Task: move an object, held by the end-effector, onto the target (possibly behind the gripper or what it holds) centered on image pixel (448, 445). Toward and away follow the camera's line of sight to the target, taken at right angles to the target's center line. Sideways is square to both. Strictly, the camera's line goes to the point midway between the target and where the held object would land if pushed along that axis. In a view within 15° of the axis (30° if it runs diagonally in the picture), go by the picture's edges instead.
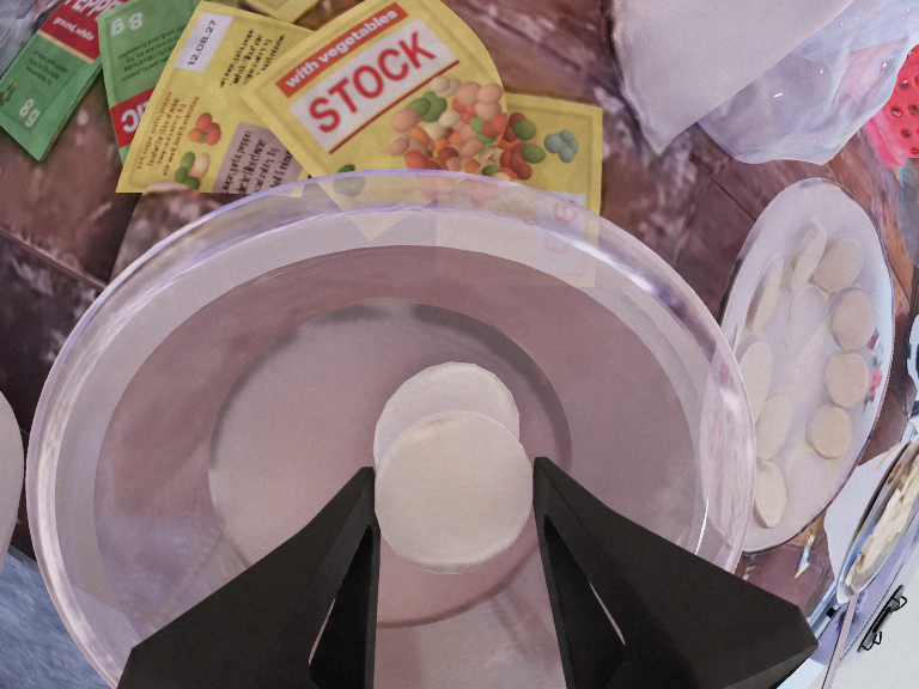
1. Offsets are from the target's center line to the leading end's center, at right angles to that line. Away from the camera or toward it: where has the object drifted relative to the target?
Away from it

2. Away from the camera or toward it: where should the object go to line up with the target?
Toward it

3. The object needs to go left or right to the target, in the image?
Right

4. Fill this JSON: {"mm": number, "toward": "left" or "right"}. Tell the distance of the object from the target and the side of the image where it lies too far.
{"mm": 4.5, "toward": "left"}

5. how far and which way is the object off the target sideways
4.5 mm left
